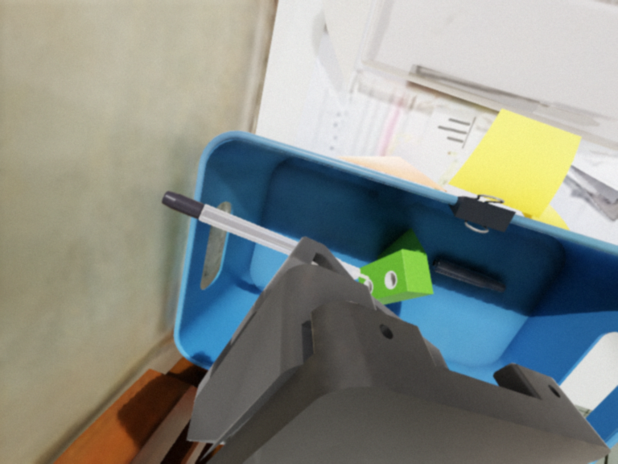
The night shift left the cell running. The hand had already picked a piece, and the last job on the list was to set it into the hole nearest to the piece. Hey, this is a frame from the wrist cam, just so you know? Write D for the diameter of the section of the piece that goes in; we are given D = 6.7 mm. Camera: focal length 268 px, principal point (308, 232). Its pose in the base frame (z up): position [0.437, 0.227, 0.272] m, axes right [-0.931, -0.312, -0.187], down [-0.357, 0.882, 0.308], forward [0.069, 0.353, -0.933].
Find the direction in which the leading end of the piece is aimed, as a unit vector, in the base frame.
[-0.91, 0.19, -0.37]
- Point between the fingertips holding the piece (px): (308, 249)

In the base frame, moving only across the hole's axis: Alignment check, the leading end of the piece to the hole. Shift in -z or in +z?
-z
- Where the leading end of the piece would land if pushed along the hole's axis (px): (393, 281)
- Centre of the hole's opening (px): (390, 280)
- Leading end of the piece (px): (368, 278)
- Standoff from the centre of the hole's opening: 18 mm

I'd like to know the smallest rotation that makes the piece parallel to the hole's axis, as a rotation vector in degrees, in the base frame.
[-5, -6, 9]
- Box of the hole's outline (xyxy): [385, 272, 395, 287]

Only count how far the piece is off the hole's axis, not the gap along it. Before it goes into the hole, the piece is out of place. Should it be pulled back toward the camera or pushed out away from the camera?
Pushed out

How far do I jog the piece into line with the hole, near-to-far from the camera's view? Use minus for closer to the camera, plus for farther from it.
+2 mm

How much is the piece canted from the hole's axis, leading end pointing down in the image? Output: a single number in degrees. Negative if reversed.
12

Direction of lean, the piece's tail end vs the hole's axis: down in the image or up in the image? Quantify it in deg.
12 degrees up
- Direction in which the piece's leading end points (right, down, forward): [0.86, 0.37, 0.35]

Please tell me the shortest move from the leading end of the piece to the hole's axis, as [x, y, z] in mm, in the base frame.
[1.1, 0.5, -2.1]
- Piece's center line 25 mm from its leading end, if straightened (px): (331, 273)
